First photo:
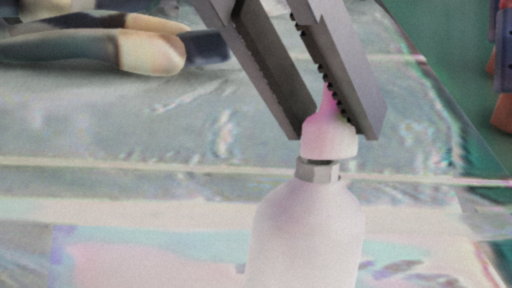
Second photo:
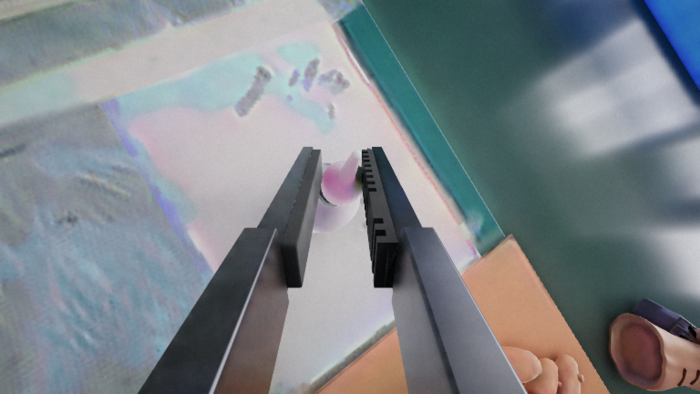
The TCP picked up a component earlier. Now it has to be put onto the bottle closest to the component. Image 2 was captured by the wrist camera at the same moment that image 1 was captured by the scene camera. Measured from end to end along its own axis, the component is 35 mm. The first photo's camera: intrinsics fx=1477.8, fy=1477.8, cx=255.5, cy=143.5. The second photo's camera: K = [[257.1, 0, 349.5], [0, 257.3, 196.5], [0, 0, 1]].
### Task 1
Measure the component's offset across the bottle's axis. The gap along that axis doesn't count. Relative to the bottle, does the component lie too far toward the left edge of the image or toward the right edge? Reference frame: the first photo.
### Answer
It lies too far toward the right edge.
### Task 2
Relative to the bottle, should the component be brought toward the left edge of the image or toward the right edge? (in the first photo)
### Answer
It should be brought toward the left edge.
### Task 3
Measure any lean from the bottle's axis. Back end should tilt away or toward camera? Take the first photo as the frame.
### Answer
toward
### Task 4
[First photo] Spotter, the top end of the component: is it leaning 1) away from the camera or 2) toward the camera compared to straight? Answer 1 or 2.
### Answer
1
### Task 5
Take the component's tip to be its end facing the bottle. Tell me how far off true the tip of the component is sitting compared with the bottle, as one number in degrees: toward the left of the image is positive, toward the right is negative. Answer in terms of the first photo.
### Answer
-2°
